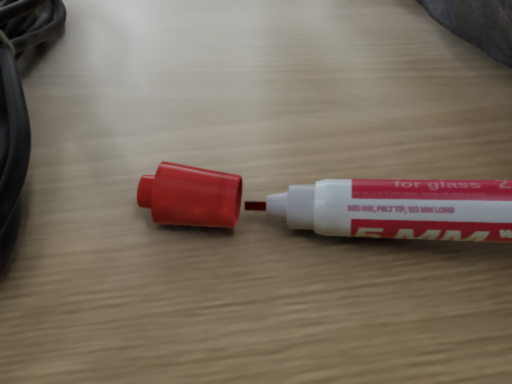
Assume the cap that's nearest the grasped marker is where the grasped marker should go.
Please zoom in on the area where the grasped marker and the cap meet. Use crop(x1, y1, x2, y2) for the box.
crop(190, 140, 320, 270)
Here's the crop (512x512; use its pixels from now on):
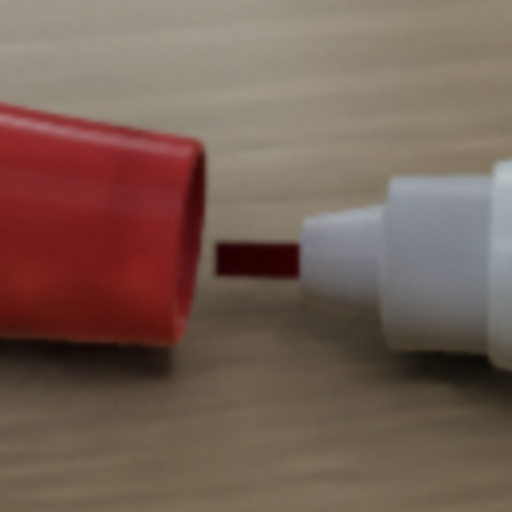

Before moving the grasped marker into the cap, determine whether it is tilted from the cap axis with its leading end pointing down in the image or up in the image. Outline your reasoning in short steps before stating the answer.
Leading end at (217,258)
10 mm back along its center line: (350,261)
If it were straight, that would be at (350,274)
The difference has a component of 12.4 px up in the image
At about 13.45 px/mm, that's 12.4 / 13.45 = 0.9 mm
Its back end leans asin(0.9 / 10) = 5° that way, so its leading end points down in the image
Answer: down

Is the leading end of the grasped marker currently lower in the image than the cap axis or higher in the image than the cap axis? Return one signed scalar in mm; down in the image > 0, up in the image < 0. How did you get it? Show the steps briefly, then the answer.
Leading end at (217,258), cap at (190,243)
Gap along the axis ≈ 1.8 mm
Pushed straight in, it lands at (193,256)
Its miss has a component of 12.6 px down in the image
Scale that way ≈ 13.48 px/mm
Offset = 12.6 / 13.48 = 0.9 mm
Answer: 0.9

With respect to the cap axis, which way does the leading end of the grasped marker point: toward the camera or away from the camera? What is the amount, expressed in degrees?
3° away
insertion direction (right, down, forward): [-0.99, -0.11, 0.09]
